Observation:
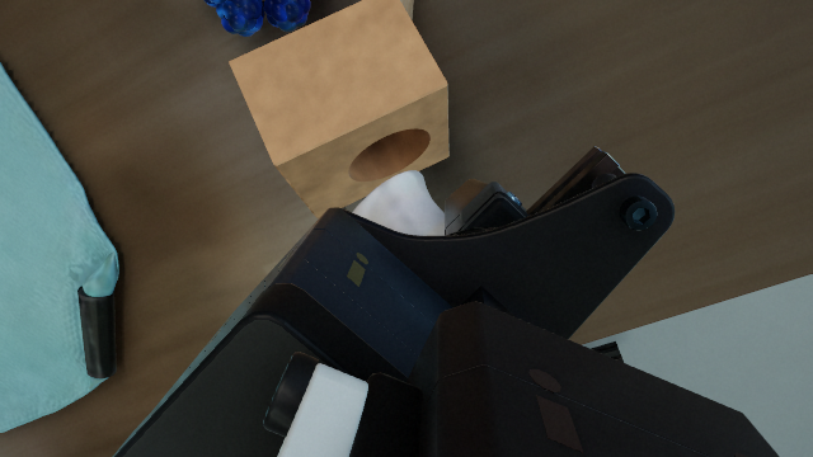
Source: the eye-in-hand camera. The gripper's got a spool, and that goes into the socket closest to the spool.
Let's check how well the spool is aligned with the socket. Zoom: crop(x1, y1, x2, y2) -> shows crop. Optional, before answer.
crop(180, 0, 500, 320)
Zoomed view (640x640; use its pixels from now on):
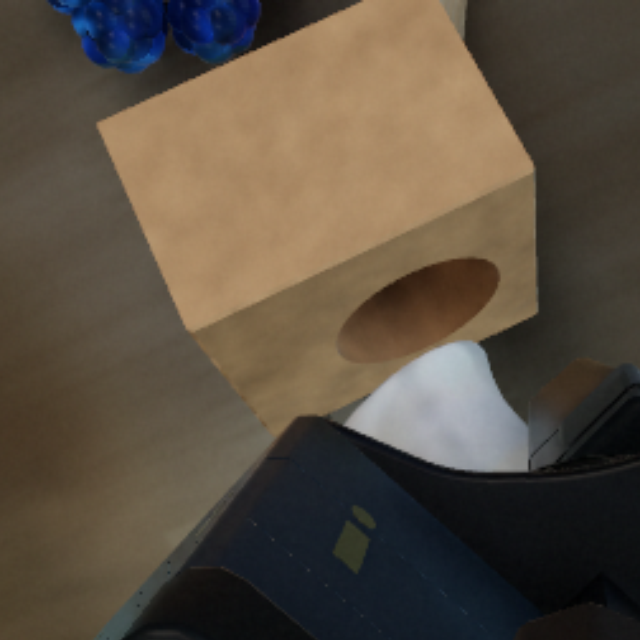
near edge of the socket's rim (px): (403, 276)
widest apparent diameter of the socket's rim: 180 px
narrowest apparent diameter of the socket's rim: 73 px
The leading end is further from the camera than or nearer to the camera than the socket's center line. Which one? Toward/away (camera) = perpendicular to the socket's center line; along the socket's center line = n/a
nearer
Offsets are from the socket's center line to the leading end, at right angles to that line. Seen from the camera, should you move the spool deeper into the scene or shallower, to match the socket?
Deeper
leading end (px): (403, 411)
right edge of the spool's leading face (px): (480, 347)
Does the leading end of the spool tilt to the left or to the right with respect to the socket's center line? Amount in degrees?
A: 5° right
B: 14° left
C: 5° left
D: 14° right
B
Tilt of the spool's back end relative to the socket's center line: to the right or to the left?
right
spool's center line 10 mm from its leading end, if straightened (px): (432, 470)
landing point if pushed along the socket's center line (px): (346, 296)
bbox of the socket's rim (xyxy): [336, 257, 499, 363]
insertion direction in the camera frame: [-0.43, -0.86, 0.29]
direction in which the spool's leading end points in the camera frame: [-0.63, -0.72, 0.28]
